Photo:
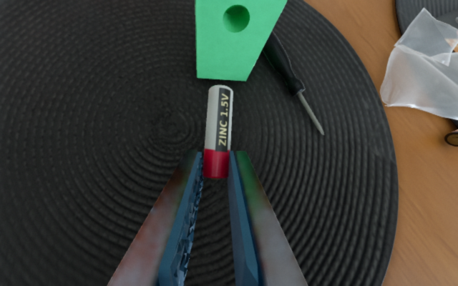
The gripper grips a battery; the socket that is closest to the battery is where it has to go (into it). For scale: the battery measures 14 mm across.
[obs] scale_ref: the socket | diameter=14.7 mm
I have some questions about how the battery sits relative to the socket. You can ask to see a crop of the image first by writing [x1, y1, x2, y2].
[110, 0, 370, 260]
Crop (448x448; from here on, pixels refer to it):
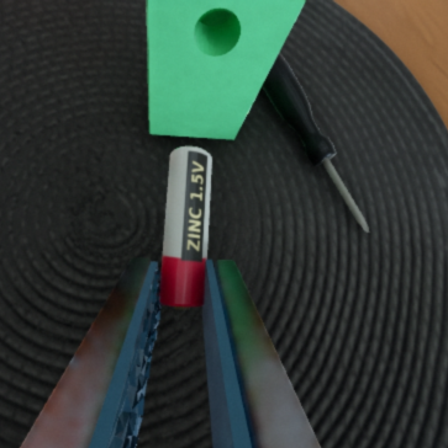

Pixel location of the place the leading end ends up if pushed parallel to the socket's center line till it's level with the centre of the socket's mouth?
(186, 71)

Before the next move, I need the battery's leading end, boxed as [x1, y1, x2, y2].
[170, 143, 212, 165]

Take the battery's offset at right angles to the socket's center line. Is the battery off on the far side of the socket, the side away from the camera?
Yes

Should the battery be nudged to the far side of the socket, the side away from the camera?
No

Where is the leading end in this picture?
(191, 155)

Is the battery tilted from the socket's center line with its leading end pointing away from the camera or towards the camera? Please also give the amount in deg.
1.6° towards

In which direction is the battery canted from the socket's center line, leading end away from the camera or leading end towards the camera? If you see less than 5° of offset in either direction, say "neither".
neither

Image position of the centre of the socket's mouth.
(217, 34)

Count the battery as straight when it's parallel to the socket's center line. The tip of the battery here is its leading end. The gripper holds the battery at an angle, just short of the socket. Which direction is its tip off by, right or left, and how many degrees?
Right, 6.7 degrees

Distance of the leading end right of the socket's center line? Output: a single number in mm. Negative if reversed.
-11

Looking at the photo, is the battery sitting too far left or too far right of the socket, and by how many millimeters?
Too far left, 11 mm

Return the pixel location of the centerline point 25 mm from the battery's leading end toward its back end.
(186, 227)
